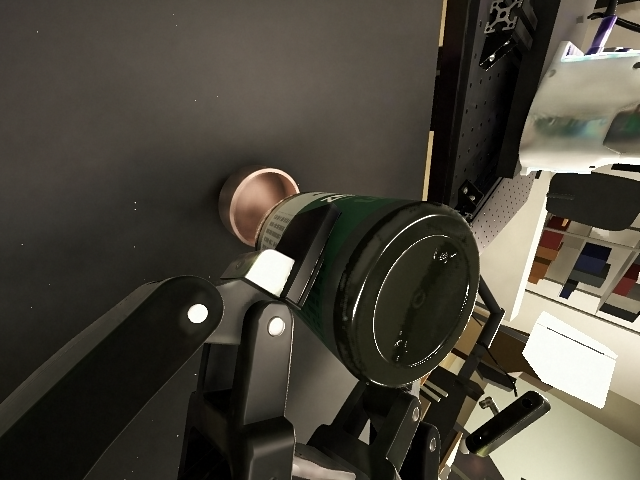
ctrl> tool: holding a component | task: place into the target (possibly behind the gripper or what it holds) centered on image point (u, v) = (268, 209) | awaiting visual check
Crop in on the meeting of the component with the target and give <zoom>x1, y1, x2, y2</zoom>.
<zoom>100, 40, 470, 410</zoom>
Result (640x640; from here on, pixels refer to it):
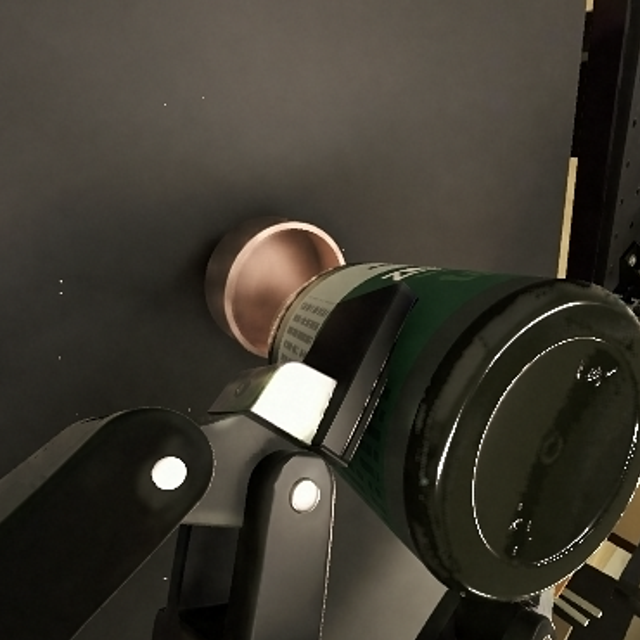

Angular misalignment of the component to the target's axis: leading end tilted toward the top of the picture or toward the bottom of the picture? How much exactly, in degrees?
down, 2°

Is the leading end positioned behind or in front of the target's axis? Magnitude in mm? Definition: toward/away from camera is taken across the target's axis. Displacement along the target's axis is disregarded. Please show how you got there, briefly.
Leading end at (327, 340), target at (292, 293)
Gap along the axis ≈ 8.9 mm
Pushed straight in, it lands at (314, 333)
Its miss has a component of 38.1 px away from the viewer
Scale that way ≈ 2.04 px/mm
Offset = 38.1 / 2.04 = 18.7 mm
So: behind, 18.7 mm

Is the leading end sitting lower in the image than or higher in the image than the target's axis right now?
lower

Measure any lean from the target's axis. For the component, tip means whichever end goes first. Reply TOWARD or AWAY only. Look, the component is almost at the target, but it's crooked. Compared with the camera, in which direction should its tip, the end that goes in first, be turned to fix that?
TOWARD

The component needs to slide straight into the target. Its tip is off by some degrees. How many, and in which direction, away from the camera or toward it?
16 degrees, away from the camera.
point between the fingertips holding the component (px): (468, 371)
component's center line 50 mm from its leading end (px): (391, 371)
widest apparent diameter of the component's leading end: 120 px
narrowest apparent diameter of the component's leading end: 109 px
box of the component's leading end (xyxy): [267, 280, 379, 398]
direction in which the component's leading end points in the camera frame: [-0.49, -0.19, 0.85]
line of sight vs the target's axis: 35°
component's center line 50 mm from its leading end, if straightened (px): (418, 390)
